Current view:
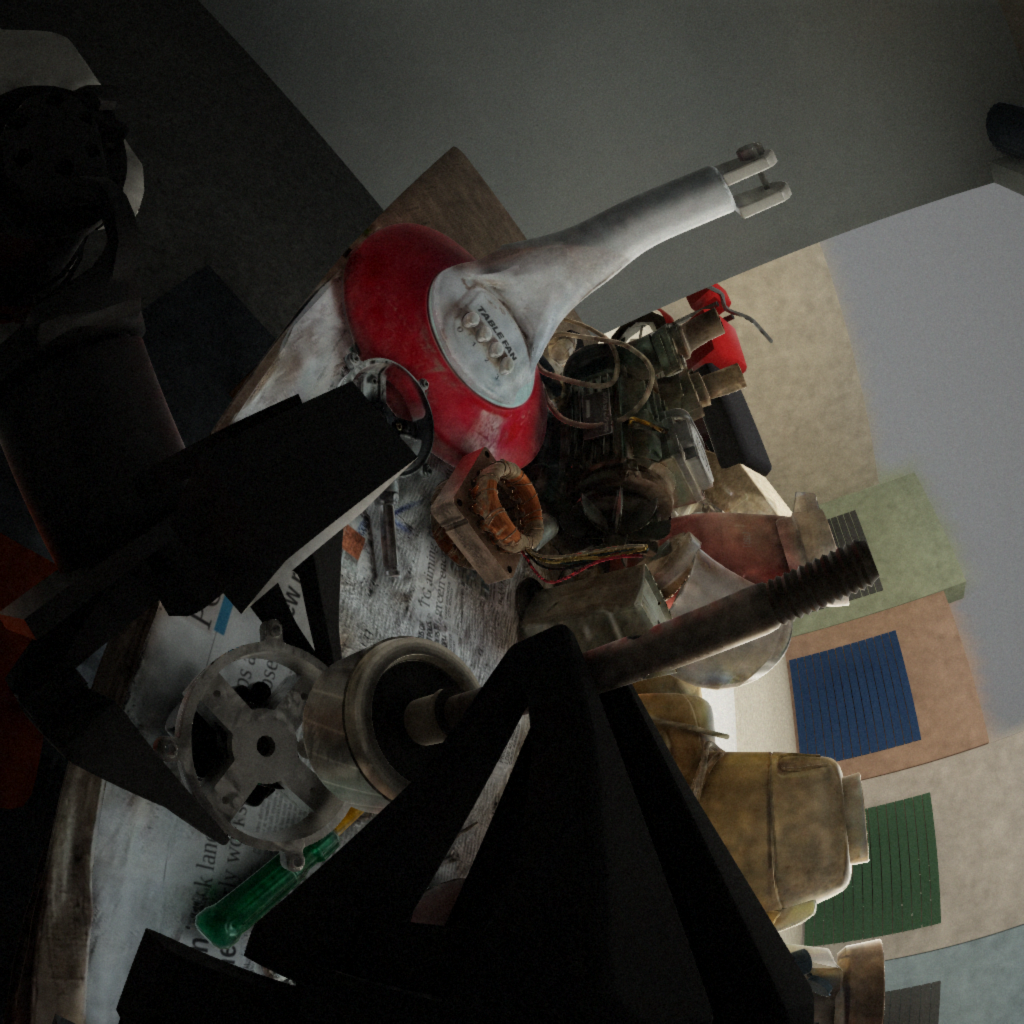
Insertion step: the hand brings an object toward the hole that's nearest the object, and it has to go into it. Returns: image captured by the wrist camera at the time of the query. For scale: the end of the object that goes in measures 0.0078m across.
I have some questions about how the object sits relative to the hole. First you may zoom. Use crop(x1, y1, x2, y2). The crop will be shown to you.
crop(220, 710, 350, 840)
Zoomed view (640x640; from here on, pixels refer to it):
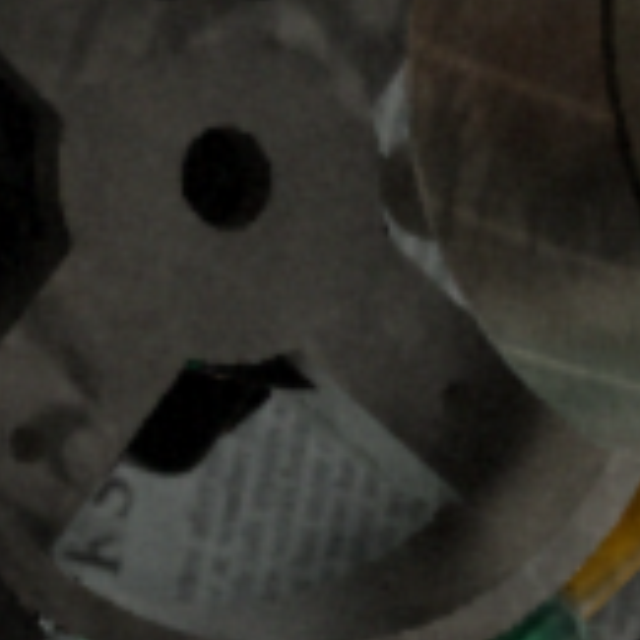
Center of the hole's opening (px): x=226, y=177
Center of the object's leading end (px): x=430, y=187
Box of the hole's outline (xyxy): [182, 127, 271, 228]
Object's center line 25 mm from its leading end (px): x=605, y=151
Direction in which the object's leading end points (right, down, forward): [-0.73, 0.43, 0.53]
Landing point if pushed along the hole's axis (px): x=223, y=174
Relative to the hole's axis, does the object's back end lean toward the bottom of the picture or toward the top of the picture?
Up
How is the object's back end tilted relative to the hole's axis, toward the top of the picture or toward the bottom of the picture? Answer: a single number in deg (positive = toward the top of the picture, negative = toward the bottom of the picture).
6
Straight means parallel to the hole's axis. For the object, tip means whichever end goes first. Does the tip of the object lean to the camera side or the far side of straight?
It leans to the far side, by 7°.
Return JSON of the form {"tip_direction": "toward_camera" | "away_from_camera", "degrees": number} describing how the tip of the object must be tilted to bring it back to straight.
{"tip_direction": "toward_camera", "degrees": 7}
